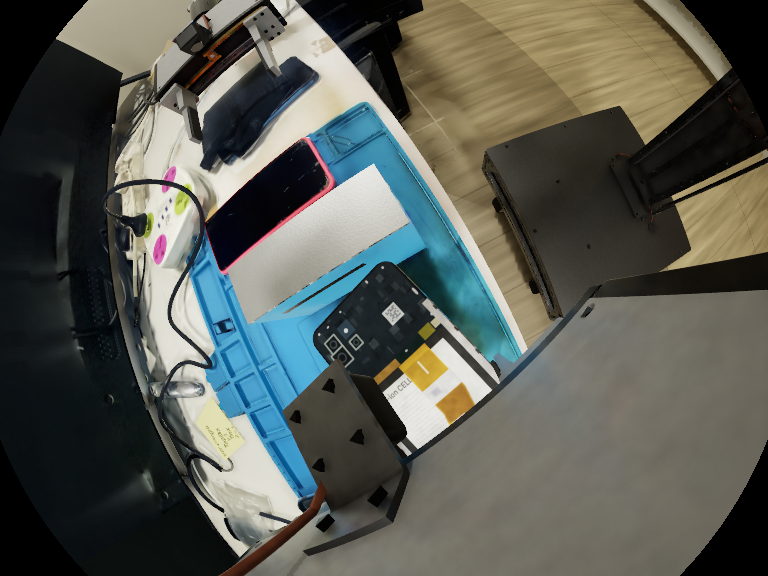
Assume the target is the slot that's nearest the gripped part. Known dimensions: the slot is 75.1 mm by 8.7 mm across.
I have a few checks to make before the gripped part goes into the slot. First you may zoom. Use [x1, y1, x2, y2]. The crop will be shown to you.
[250, 150, 550, 450]
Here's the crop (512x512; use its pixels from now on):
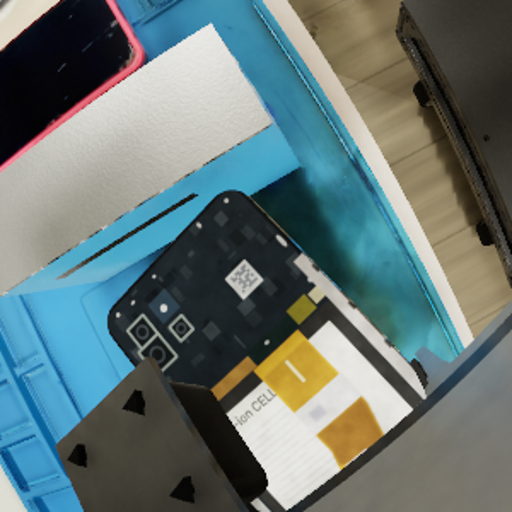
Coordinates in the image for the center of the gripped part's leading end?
[164, 254]
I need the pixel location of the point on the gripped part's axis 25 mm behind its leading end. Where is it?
[208, 304]
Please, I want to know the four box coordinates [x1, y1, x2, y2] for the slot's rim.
[53, 193, 199, 279]
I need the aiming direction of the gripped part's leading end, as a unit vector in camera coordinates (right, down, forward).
[-0.65, -0.69, 0.31]
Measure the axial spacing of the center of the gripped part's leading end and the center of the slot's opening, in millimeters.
17.6 mm
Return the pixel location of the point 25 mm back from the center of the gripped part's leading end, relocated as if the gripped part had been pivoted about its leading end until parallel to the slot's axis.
[196, 314]
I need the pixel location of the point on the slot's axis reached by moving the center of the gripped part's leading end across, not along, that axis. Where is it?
[140, 276]
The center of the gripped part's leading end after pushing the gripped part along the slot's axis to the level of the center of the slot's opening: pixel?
[143, 212]
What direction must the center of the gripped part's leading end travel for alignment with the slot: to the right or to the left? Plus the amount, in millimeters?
Left, 12.4 mm
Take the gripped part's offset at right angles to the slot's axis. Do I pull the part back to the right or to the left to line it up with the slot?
left
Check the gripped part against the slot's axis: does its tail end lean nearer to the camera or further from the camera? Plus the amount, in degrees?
Nearer, 14 degrees
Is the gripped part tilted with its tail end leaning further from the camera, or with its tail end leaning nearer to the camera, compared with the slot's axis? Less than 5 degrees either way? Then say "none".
Nearer
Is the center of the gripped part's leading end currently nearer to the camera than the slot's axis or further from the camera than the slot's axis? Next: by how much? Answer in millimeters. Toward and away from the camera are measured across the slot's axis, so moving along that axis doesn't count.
Hard to tell from this view: probably between 33.0 mm nearer and 18.0 mm nearer. A closer look or another angle would help.
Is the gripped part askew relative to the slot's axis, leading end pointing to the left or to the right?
Left
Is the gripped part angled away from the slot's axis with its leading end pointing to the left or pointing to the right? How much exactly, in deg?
Left, 12 degrees
